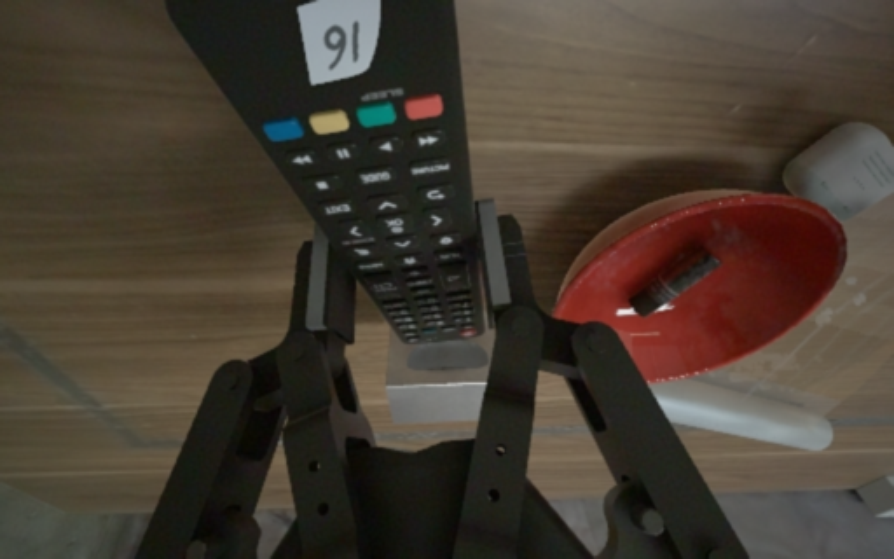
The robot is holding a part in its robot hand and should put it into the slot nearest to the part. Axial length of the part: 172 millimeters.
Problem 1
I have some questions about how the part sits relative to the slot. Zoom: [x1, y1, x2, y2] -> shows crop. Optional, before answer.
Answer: [190, 0, 620, 430]
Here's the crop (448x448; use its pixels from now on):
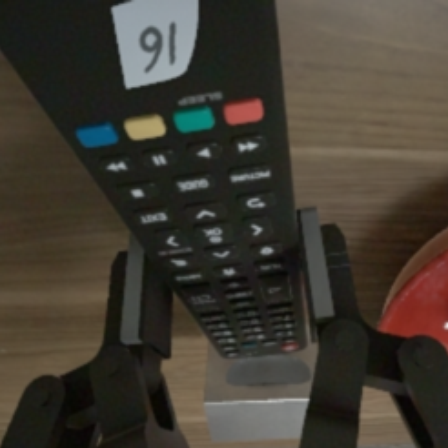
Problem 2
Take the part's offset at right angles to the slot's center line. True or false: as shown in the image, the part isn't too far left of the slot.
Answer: False
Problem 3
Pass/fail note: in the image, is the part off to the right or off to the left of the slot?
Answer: Off to the left
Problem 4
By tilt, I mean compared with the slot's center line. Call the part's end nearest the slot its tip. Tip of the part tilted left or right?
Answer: Right
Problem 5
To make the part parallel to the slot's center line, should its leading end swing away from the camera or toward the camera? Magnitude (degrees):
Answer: toward, 16°
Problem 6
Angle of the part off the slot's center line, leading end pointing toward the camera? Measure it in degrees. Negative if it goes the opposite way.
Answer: -16
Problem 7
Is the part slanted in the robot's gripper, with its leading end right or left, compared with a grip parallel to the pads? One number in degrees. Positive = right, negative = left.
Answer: 0
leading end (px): (264, 345)
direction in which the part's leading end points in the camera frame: [0.13, 0.50, 0.86]
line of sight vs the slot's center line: 35°
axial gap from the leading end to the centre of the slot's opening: 21.7 mm
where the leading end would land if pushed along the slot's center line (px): (264, 370)
